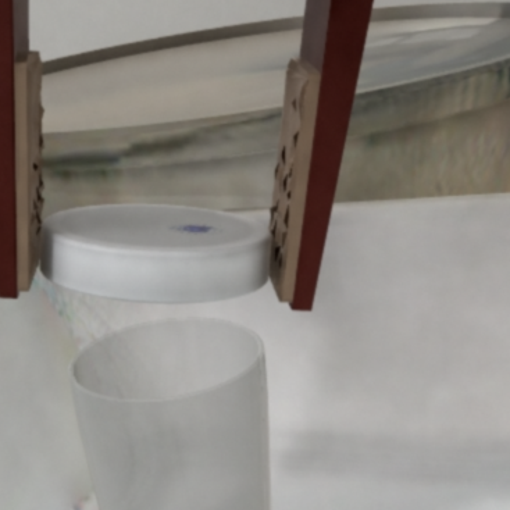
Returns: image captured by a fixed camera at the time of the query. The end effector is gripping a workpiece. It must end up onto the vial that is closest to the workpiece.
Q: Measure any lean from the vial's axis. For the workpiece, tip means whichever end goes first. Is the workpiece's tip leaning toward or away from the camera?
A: It's leaning toward the camera.

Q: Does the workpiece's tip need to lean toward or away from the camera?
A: It needs to lean away from the camera.

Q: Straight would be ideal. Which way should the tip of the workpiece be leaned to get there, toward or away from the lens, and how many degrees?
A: Away from the lens, 4°

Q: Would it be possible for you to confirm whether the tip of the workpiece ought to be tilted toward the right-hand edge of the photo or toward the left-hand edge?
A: It ought to be tilted toward the right-hand edge.
